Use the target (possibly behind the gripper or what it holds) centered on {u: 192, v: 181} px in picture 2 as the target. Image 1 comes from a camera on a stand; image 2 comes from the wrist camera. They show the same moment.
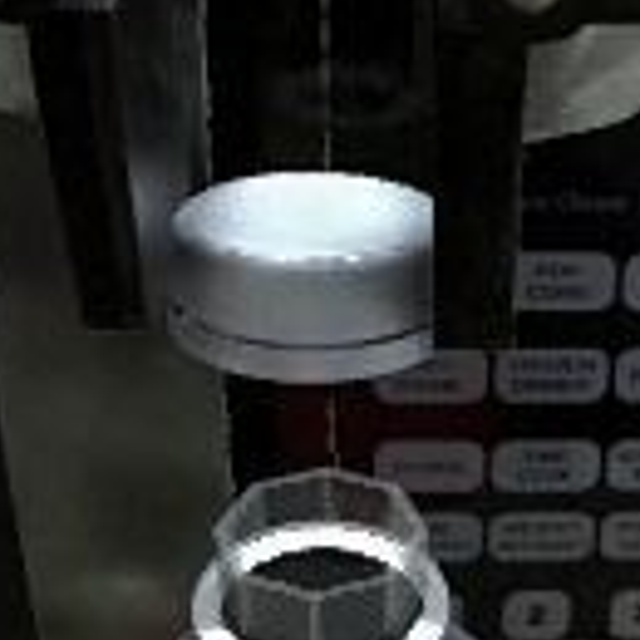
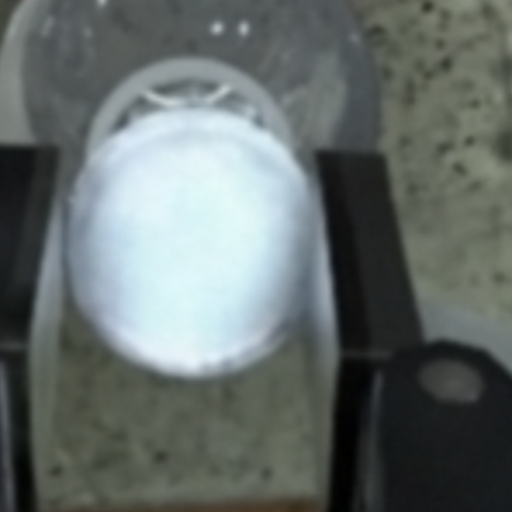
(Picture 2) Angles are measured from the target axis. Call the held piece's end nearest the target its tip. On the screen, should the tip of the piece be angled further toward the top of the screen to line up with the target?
Yes
